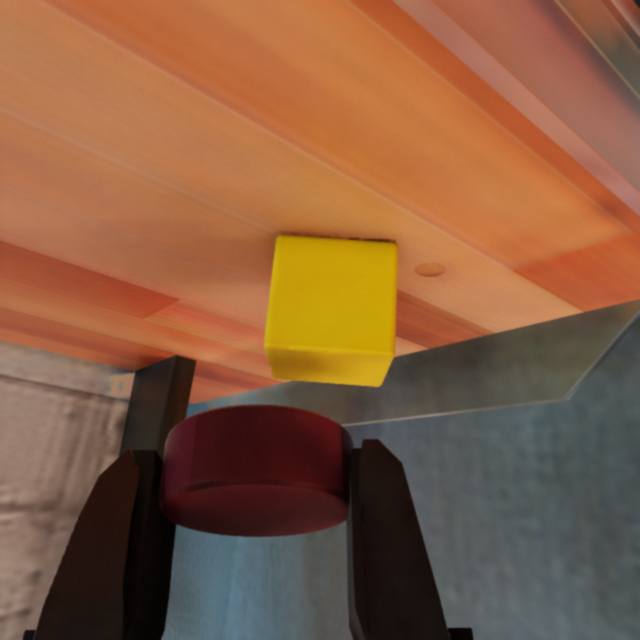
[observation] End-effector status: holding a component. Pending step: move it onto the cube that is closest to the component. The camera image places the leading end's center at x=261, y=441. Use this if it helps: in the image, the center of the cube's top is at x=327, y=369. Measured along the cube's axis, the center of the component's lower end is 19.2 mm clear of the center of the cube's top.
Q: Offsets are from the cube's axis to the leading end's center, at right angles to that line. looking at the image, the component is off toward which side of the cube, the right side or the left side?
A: the left side
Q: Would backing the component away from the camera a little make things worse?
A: No
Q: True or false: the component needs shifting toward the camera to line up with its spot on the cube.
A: False
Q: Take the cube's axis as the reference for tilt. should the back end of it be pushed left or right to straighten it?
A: left
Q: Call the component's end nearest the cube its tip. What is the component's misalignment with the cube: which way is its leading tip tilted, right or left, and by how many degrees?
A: Left, 5 degrees
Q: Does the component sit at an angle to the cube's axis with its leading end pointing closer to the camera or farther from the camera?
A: farther
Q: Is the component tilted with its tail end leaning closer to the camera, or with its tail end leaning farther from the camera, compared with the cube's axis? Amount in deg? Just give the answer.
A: 14 degrees closer
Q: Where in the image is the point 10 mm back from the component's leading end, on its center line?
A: x=259, y=484
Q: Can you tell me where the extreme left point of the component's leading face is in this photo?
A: x=168, y=440
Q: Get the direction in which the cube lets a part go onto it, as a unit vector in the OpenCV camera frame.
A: [0.08, -0.93, 0.35]
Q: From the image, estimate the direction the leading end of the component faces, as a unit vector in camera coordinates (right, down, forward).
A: [-0.02, -0.83, 0.56]
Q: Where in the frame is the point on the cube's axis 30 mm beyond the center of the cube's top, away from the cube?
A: x=318, y=496
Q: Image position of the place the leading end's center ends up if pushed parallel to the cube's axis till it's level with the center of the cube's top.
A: x=270, y=360
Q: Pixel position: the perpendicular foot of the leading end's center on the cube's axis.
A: x=321, y=448
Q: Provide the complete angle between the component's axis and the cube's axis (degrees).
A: 14
